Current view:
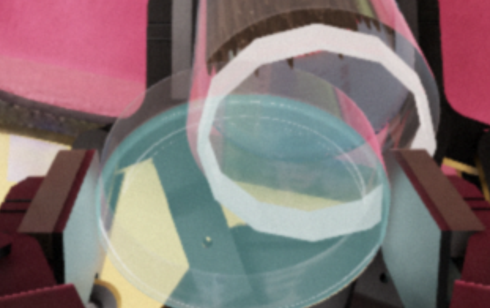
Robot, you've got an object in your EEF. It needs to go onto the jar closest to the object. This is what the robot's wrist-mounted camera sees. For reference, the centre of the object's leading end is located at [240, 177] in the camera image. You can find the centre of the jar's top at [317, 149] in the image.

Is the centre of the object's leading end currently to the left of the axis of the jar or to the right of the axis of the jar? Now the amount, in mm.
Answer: left, 15.6 mm
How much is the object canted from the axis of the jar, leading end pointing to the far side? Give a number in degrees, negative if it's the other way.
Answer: -4
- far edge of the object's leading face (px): [255, 275]
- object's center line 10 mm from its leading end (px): [242, 212]
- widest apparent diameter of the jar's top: 235 px
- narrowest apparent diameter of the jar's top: 193 px
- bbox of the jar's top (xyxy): [199, 44, 434, 241]
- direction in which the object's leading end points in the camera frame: [-0.02, -0.52, 0.86]
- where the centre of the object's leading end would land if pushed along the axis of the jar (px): [240, 153]
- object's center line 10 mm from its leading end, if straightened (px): [242, 210]
